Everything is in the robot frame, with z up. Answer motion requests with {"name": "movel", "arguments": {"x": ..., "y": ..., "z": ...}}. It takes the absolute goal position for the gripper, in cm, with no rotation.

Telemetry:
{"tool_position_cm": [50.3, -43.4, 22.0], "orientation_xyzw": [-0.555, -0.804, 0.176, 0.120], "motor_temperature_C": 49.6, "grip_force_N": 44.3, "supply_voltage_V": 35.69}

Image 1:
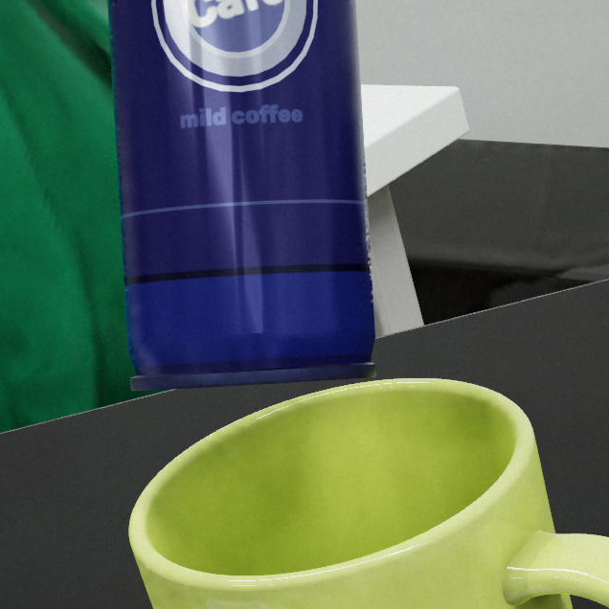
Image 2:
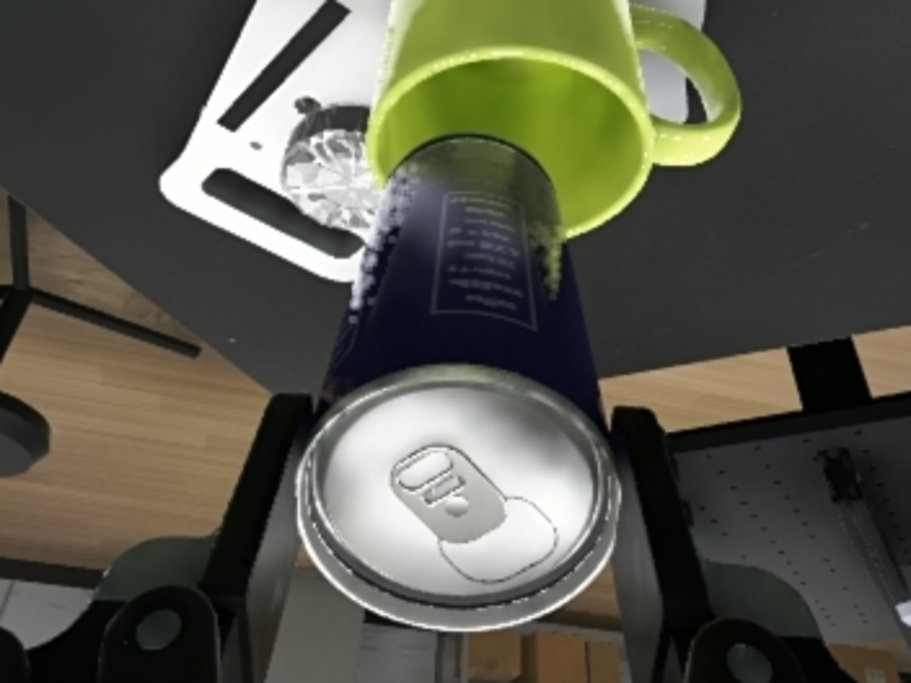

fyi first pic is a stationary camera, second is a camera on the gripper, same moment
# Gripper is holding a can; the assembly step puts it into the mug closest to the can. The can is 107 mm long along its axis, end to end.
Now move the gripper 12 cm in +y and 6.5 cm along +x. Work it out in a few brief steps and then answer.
Now at [50.3, -43.4, 22.0]
Move by [6.5, 12.0, 0.0]
x: 50.3 + 6.5 = 56.8
y: -43.4 + 12.0 = -31.4
z: 22.0 + 0.0 = 22.0
Answer: {"name": "movel", "arguments": {"x": 56.8, "y": -31.4, "z": 22.0}}

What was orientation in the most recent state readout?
[-0.555, -0.804, 0.176, 0.120]
